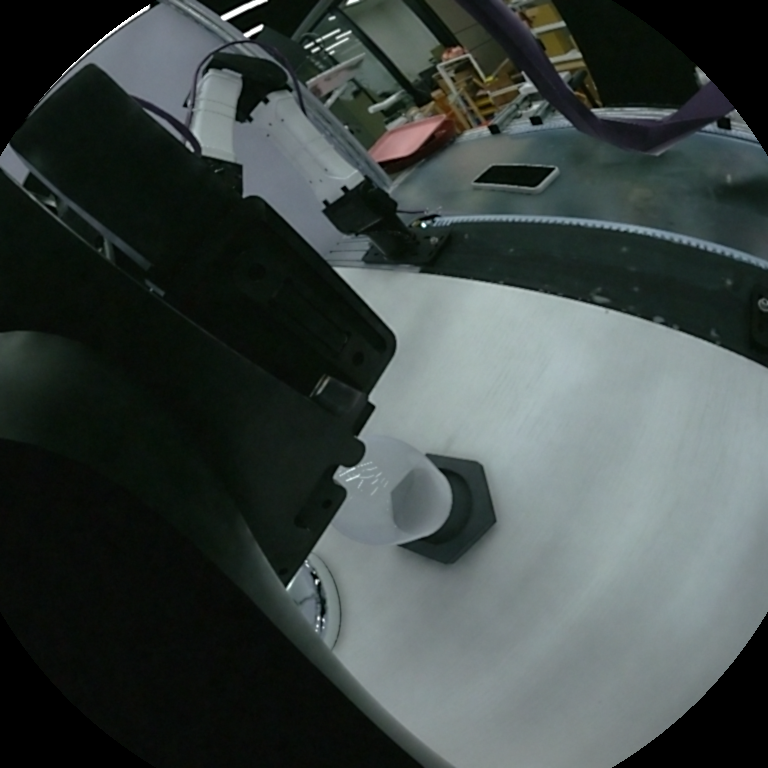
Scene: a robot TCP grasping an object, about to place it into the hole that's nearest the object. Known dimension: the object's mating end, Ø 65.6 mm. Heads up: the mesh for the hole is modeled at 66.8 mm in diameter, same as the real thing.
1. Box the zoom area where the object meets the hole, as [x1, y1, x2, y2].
[280, 380, 530, 630]
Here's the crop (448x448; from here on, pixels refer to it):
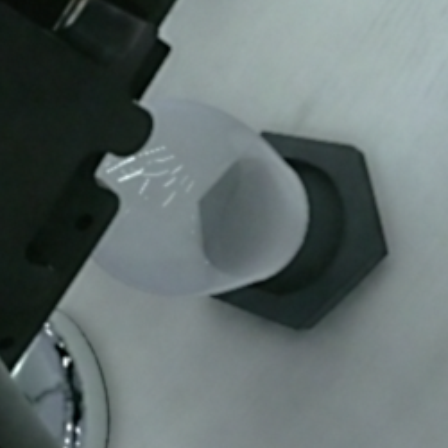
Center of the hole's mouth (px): (278, 225)
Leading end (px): (247, 217)
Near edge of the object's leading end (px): (305, 234)
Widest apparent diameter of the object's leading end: 130 px
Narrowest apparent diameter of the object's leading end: 114 px
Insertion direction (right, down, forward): [0.60, 0.46, 0.66]
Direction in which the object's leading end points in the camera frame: [0.56, 0.43, 0.71]
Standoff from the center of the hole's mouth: 7.2 mm
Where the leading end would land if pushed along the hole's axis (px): (254, 219)

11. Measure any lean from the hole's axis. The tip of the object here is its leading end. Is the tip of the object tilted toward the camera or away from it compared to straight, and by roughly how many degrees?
Away from the camera, 4°

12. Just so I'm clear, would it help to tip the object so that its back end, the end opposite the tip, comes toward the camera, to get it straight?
No

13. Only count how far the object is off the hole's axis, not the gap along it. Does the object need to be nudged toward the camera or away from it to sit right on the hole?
Toward it

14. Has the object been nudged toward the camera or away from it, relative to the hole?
Away from it

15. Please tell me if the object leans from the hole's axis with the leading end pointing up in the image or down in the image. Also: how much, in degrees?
1 degree up

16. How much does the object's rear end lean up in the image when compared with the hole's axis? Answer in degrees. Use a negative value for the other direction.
-1
